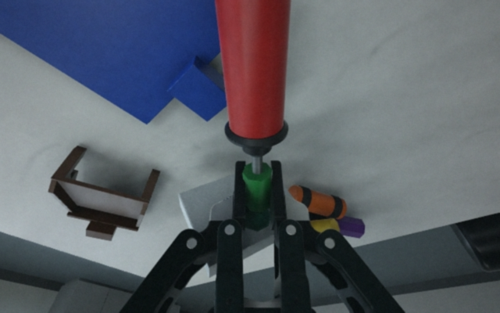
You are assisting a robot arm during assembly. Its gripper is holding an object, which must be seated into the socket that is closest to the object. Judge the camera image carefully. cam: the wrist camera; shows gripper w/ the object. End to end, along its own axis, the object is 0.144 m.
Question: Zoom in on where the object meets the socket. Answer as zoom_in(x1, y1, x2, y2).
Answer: zoom_in(190, 130, 310, 250)
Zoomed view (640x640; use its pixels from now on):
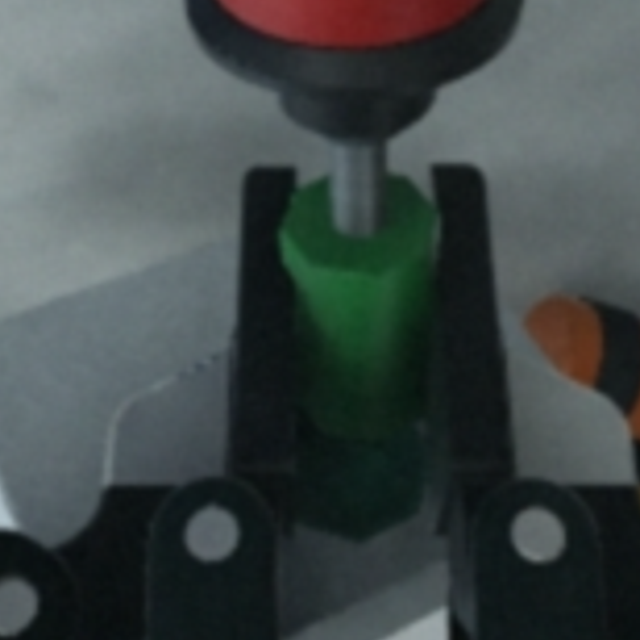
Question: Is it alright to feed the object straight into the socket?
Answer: No. Tilt the object's tail end 10° right and 3° closer to the camera, pivoting on its leading end. Then slide it straight in.
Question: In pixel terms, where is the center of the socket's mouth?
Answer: (346, 458)
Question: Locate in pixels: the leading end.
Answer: (364, 385)
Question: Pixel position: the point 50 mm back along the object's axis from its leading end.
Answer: (355, 49)
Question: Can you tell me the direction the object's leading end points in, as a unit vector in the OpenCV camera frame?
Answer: [0.04, 0.76, 0.64]
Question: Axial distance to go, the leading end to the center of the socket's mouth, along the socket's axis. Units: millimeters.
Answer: 16.4 mm
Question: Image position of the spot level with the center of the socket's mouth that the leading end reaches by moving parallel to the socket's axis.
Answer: (346, 455)
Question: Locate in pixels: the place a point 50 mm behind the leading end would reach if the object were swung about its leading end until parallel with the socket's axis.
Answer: (443, 86)
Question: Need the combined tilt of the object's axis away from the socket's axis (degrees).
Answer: 11°
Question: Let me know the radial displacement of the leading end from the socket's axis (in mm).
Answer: 0.4 mm
